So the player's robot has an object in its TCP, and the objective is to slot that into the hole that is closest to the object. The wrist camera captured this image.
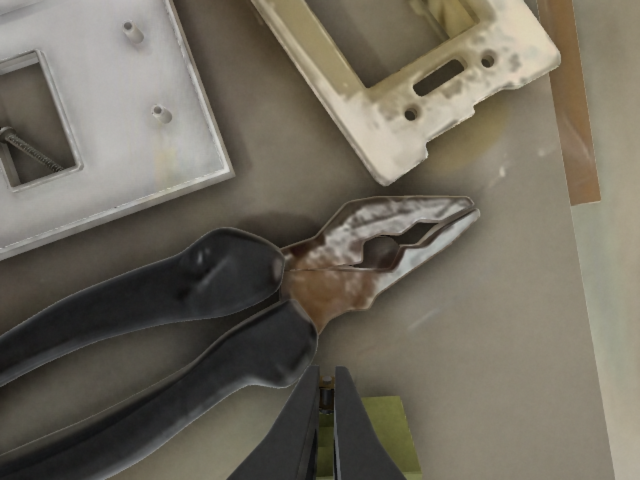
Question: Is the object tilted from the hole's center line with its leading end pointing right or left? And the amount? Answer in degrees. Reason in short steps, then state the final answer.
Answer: Leading end at x=327, y=411
10 mm back along its center line: x=327, y=379
If it were straight, that would be at x=326, y=385
The difference has a component of 0.2 px right
At about 3.69 px/mm, that's 0.2 / 3.69 = 0.1 mm
Its back end leans asin(0.1 / 10) = 1° that way, so its leading end points left
=> 1 deg left

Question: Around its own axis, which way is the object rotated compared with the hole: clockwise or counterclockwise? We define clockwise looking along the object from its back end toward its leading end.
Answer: clockwise

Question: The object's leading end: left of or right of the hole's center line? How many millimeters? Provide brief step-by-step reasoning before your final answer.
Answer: Leading end at x=327, y=411, hole at x=328, y=429
Gap along the axis ≈ 11.5 mm
Pushed straight in, it lands at x=327, y=439
Its miss has a component of 0.4 px left
Scale that way ≈ 3.37 px/mm
Offset = 0.4 / 3.37 = 0.1 mm
=> 0.1 mm left

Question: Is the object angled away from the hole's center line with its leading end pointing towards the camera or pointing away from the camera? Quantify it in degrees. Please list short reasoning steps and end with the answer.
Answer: If it were straight, the object would be seen about 40° from end-on
It's seen about 53° from end-on
Its back end leans 53 - 40 = 13° away from the camera, so its leading end points towards the camera
=> 13 deg towards

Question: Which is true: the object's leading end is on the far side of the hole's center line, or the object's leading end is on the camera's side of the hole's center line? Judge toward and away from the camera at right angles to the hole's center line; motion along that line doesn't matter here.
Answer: camera's side

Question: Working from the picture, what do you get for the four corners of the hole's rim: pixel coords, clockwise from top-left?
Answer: x=309, y=414, x=344, y=412, x=348, y=445, x=309, y=447

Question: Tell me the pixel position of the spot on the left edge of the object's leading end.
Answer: x=318, y=411

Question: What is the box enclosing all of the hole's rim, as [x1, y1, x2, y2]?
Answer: [309, 412, 348, 447]

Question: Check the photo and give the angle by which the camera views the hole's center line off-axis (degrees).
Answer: 38

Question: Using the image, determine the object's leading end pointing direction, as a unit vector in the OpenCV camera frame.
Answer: [0.01, 0.98, 0.22]

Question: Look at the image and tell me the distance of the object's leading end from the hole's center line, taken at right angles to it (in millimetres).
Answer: 3.2
